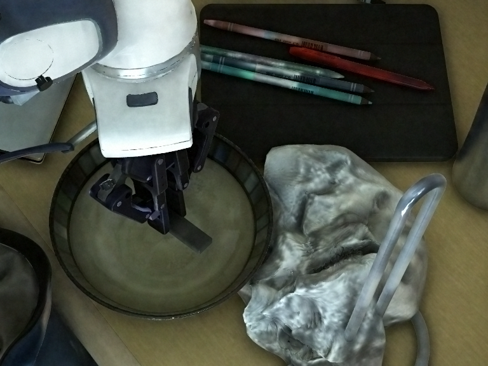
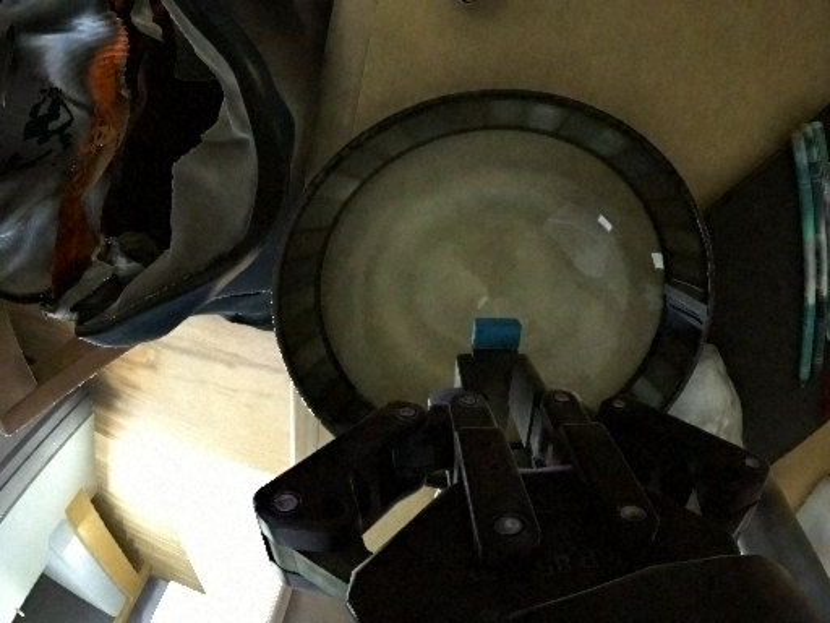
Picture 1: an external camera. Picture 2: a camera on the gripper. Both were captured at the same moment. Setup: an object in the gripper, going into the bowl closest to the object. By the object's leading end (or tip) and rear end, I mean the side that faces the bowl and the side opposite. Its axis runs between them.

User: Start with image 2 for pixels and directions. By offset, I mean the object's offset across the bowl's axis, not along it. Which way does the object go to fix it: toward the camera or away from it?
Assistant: Toward the camera, 19.4 mm.
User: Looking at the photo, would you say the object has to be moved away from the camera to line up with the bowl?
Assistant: No
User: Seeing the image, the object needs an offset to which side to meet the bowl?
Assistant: The right
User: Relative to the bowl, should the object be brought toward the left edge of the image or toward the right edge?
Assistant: It should be brought toward the right edge.
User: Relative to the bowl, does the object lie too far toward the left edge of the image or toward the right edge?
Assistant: It lies too far toward the left edge.
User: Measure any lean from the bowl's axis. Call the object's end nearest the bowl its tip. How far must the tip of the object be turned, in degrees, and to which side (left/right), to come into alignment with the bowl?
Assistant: 5 degrees, right
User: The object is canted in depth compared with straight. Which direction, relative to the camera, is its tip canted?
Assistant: Away from the camera
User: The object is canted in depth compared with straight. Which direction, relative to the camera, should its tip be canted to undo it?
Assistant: Toward the camera
